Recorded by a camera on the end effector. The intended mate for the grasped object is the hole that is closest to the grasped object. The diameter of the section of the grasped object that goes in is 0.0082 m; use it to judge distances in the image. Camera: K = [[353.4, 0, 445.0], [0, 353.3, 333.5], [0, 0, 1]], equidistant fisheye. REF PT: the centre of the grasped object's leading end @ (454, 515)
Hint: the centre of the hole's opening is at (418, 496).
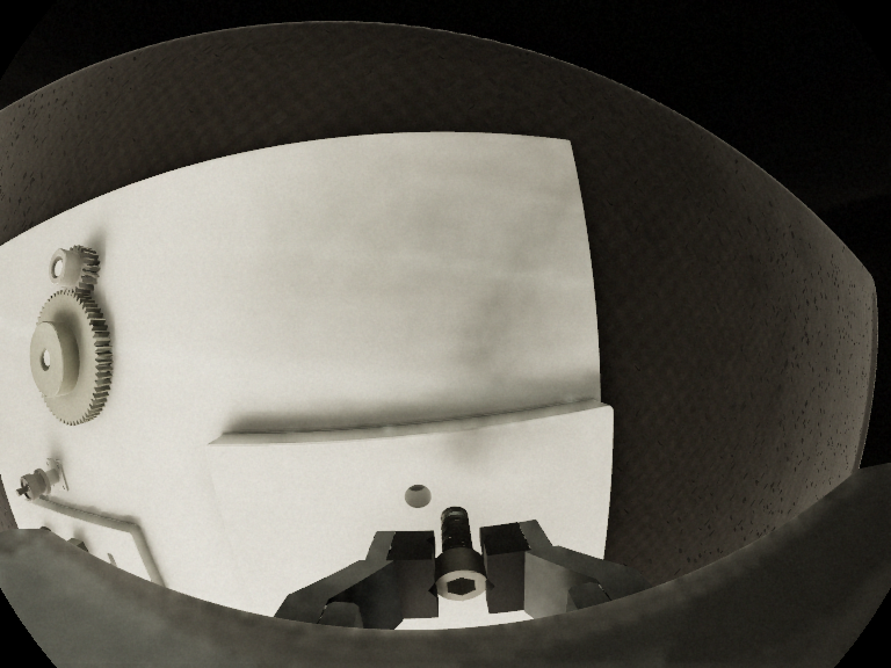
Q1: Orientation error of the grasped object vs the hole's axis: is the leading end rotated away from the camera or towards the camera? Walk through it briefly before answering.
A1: Leading end at (454, 515)
20 mm back along its center line: (458, 562)
If it were straight, that would be at (466, 552)
The difference has a component of 9.6 px away from the camera
At about 2.95 px/mm, that's 9.6 / 2.95 = 3.3 mm
Its rear end leans asin(3.3 / 20) = 9° that way, so its leading end points towards the camera
So: Towards
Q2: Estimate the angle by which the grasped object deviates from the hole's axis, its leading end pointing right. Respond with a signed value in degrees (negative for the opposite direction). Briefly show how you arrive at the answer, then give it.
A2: Leading end at (454, 515)
20 mm back along its center line: (458, 562)
If it were straight, that would be at (466, 552)
The difference has a component of 9.7 px left
At about 3.98 px/mm, that's 9.7 / 3.98 = 2.4 mm
Its rear end leans asin(2.4 / 20) = 7° that way, so its leading end points right
So: 7
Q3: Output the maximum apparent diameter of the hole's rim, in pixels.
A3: 27
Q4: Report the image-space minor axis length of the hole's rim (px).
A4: 23
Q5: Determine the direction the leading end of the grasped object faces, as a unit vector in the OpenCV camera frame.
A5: [-0.04, -0.18, 0.98]
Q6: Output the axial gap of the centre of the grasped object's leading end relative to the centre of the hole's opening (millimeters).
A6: 16.2
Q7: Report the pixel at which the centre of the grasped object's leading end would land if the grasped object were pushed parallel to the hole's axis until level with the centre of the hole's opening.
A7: (446, 492)
